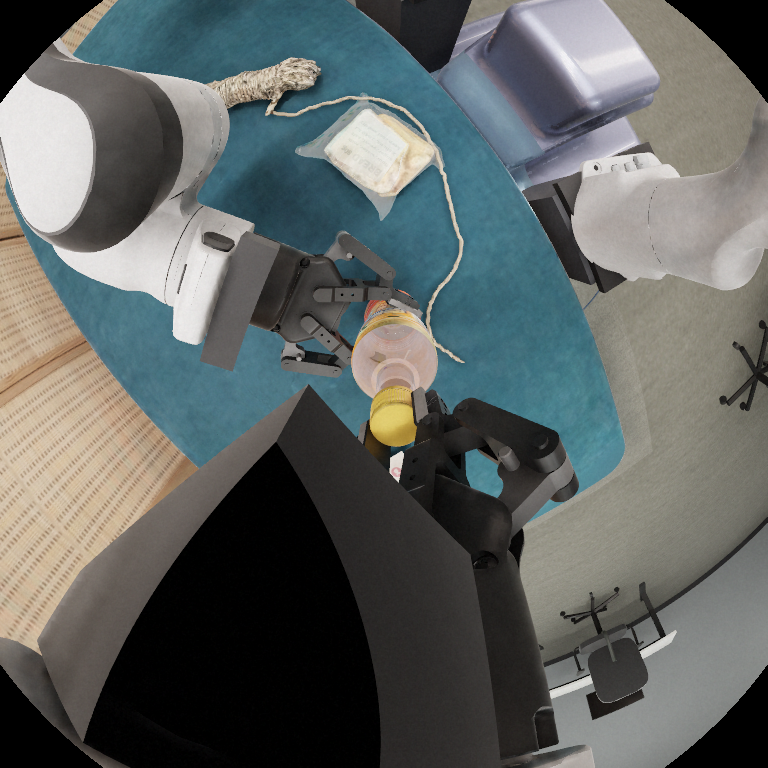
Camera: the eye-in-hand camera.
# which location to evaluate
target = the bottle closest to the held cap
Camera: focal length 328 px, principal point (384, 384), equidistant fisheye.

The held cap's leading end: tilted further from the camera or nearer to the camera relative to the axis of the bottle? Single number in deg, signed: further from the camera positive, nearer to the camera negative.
1.3

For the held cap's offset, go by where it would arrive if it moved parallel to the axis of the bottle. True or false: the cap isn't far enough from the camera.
False

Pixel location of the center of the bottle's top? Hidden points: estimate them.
(396, 394)

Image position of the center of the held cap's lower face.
(396, 408)

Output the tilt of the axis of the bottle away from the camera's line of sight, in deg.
27.4°

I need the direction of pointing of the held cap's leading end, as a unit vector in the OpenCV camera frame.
[0.03, -0.41, 0.91]

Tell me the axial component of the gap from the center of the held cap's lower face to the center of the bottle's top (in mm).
7.3 mm

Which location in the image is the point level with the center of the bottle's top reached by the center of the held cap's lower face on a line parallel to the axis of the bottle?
(396, 402)
